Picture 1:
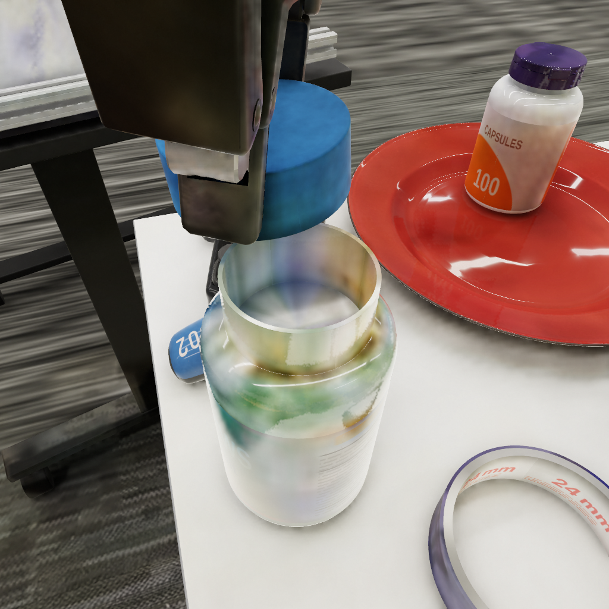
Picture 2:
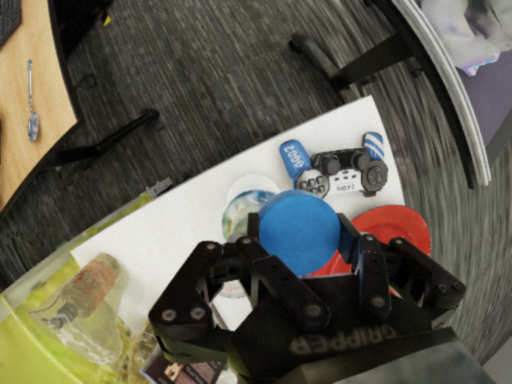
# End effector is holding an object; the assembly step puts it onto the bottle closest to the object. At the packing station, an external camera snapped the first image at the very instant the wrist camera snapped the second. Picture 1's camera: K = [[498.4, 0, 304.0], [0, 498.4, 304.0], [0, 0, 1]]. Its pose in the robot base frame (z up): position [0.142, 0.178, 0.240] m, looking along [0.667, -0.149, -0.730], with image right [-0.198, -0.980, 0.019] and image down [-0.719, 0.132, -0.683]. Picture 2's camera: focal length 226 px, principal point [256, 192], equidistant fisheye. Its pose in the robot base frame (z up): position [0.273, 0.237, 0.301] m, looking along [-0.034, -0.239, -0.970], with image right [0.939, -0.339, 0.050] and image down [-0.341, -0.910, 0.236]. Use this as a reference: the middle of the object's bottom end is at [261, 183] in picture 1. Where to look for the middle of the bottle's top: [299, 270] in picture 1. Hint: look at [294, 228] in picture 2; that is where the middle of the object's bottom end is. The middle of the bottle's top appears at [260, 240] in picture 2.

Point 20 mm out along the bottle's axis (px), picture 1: [300, 220]
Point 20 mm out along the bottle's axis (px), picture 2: [262, 252]
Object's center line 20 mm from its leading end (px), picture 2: [299, 237]
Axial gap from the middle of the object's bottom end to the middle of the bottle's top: 15 mm
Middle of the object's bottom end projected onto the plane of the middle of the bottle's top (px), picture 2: [290, 221]
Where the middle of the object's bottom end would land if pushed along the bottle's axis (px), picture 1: [263, 218]
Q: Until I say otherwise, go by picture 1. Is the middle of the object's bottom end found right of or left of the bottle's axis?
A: Left
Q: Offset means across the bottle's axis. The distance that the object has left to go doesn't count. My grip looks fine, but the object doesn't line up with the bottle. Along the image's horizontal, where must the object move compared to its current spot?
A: To the right of it.
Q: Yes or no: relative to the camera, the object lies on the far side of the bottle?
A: Yes
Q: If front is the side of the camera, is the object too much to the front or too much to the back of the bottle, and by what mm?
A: Too much to the back, 27 mm.
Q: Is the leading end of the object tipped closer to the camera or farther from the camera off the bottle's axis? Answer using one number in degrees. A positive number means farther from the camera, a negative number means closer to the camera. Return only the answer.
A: 0
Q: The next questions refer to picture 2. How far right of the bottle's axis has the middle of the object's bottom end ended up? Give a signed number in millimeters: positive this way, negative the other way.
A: 29
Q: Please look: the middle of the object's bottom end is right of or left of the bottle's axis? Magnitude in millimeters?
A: Right, 29 mm
